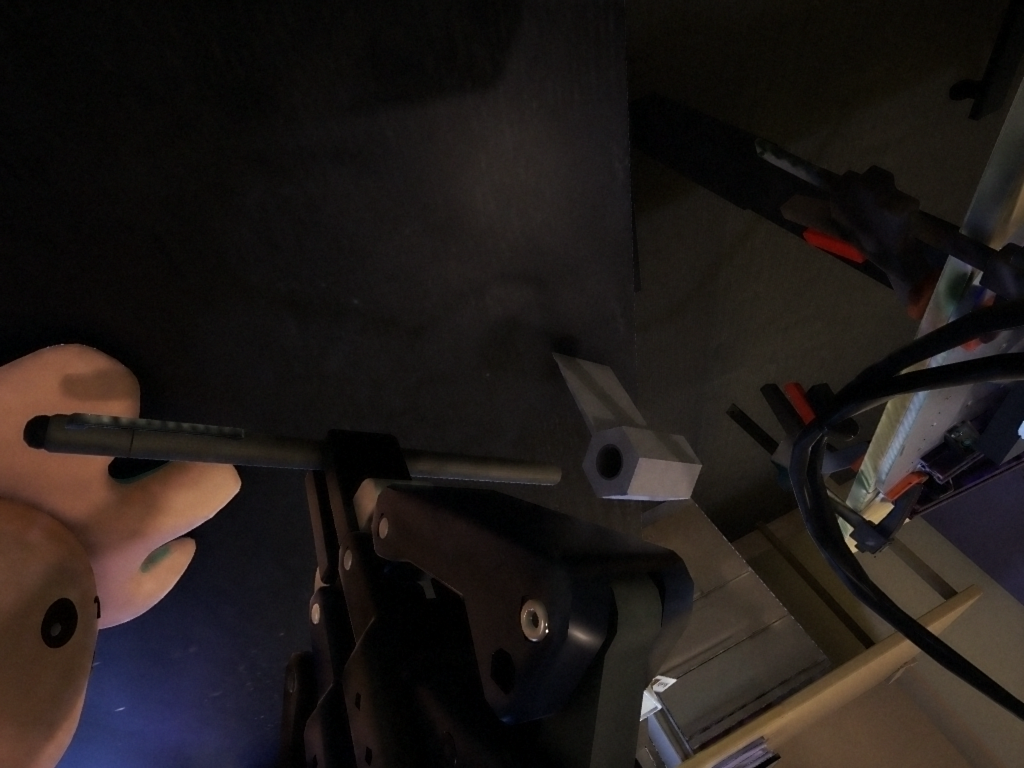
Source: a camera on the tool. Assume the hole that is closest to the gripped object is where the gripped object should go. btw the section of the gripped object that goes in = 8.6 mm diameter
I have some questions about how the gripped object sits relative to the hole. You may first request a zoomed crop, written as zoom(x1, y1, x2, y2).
zoom(460, 370, 680, 590)
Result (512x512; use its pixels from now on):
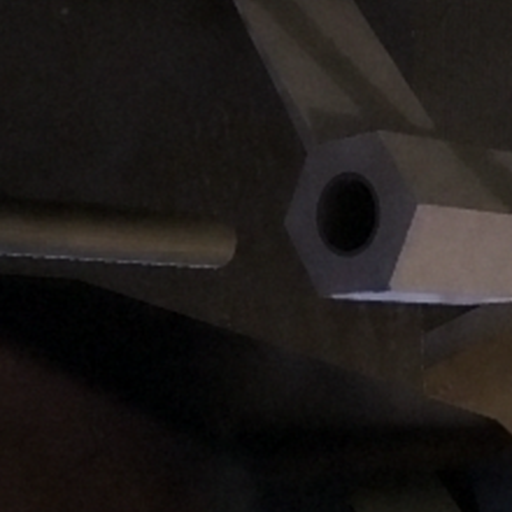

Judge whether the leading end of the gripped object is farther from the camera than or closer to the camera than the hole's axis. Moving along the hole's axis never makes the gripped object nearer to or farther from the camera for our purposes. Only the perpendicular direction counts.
Closer

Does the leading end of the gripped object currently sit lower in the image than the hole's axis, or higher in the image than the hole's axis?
Lower

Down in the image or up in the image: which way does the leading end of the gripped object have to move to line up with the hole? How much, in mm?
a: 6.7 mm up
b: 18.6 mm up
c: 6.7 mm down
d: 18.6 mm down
a

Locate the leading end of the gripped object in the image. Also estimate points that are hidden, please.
[221, 241]

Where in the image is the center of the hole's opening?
[347, 214]

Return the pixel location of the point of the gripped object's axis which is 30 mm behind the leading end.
[72, 229]

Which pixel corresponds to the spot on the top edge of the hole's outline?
[350, 177]

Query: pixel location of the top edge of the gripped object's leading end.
[223, 215]

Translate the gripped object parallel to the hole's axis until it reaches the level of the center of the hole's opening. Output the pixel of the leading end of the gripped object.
[350, 252]

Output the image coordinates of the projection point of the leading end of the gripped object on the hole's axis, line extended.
[219, 200]

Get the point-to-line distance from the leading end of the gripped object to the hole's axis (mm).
6.8 mm
